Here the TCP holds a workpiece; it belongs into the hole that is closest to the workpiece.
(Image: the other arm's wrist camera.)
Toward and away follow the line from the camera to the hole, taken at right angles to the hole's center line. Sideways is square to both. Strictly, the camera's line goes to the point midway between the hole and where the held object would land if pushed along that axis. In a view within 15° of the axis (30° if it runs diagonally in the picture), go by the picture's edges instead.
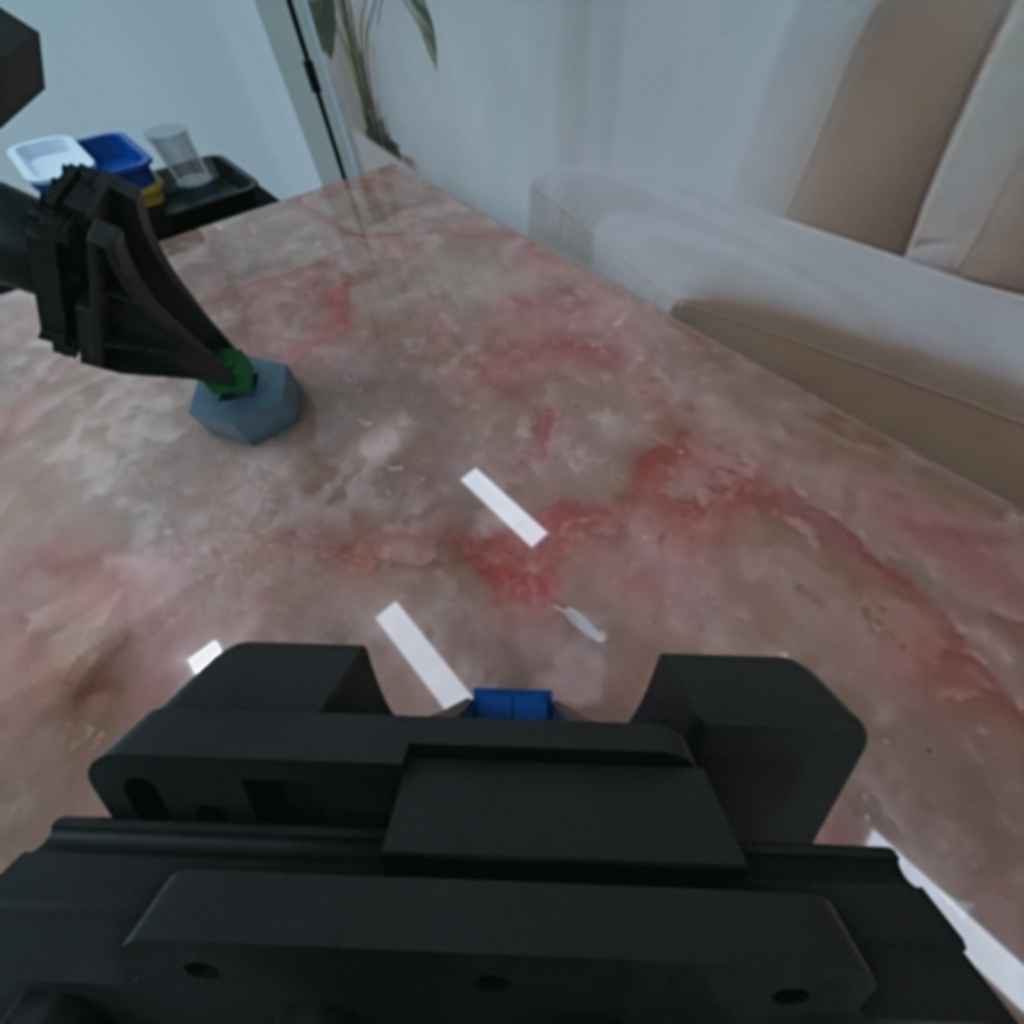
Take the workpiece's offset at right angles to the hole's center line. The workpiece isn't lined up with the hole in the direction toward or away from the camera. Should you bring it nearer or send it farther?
Farther

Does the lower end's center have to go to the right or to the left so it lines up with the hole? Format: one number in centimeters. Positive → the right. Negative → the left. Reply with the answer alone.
0.0

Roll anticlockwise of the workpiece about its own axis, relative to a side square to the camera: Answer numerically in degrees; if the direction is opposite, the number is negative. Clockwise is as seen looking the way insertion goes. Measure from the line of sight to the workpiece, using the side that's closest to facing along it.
-26

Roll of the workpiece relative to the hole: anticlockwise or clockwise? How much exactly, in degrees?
4 degrees anticlockwise

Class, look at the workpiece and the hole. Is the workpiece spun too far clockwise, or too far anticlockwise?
anticlockwise

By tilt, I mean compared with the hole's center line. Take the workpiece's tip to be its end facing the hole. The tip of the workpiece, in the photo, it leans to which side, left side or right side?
left

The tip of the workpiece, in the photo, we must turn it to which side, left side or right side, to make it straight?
right
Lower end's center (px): [234, 380]
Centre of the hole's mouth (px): [239, 386]
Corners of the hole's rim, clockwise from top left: [223, 377], [259, 372], [255, 396], [218, 401]
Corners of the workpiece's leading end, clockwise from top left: [216, 371], [253, 366], [252, 389], [213, 395]
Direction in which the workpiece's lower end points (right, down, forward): [-0.05, 0.49, 0.87]
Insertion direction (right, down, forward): [0.00, 0.47, 0.88]
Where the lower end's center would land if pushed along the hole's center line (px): [241, 388]
